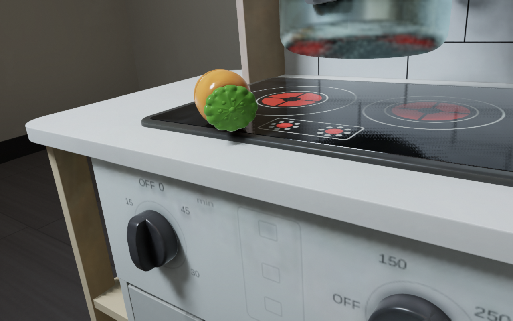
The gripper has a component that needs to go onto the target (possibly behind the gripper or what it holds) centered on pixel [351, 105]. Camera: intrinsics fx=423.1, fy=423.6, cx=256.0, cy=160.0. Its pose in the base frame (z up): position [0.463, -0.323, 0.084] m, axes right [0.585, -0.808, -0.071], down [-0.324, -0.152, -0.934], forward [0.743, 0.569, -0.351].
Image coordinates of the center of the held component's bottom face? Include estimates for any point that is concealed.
(359, 51)

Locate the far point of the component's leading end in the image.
(358, 59)

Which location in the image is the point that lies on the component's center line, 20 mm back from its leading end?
(361, 21)

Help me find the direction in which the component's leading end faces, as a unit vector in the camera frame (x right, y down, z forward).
[-0.02, 0.99, 0.13]

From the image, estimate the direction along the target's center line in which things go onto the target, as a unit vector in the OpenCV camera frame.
[0.07, 0.93, 0.35]

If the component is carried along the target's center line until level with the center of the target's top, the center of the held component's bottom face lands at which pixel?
(358, 111)

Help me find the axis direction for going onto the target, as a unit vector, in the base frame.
[0.00, 0.00, -1.00]

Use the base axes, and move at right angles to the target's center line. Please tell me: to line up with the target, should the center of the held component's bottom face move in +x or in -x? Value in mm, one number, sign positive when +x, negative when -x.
15.6

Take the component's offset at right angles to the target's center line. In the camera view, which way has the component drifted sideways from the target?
To the right

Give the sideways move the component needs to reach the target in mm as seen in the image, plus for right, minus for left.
-5.6 mm

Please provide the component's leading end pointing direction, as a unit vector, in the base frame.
[-0.24, -0.06, -0.97]

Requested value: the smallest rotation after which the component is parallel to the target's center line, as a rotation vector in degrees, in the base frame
[4, -14, 0]

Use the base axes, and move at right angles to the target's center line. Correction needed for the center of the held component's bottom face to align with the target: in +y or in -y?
+y

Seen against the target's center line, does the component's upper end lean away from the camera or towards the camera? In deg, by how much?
14° away

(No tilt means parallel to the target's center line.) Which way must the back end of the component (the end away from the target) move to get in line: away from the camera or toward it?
Toward it

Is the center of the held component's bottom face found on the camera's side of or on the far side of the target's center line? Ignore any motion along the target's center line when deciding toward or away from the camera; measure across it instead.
camera's side

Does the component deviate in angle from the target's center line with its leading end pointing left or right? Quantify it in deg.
2° left

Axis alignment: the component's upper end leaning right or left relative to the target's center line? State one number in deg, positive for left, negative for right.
-2
